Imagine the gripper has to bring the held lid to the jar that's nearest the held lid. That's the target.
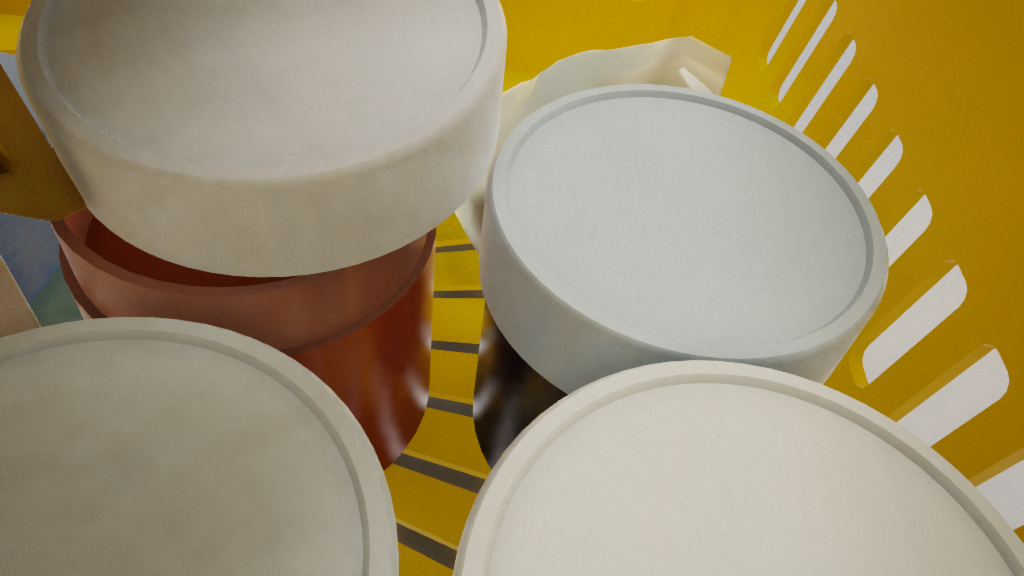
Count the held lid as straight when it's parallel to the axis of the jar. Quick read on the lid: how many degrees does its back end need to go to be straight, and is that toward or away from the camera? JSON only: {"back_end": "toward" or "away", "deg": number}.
{"back_end": "away", "deg": 4.5}

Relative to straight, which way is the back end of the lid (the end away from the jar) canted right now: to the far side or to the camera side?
Camera side

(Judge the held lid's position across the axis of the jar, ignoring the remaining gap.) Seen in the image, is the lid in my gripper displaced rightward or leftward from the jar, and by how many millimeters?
Rightward, 6.5 mm

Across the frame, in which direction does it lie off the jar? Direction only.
right

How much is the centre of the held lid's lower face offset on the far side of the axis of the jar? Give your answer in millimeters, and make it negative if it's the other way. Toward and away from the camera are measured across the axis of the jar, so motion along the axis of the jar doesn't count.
+1.6

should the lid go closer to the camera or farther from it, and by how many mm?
closer to the camera, 1.6 mm

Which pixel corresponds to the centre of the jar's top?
(245, 156)

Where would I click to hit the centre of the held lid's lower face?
(290, 112)

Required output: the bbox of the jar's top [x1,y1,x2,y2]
[41, 53, 430, 296]

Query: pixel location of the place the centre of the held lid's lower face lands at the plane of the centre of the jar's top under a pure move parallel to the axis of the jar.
(294, 144)

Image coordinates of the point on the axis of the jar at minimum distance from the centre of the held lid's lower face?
(239, 125)

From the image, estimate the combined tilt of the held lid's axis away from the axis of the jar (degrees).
5.0
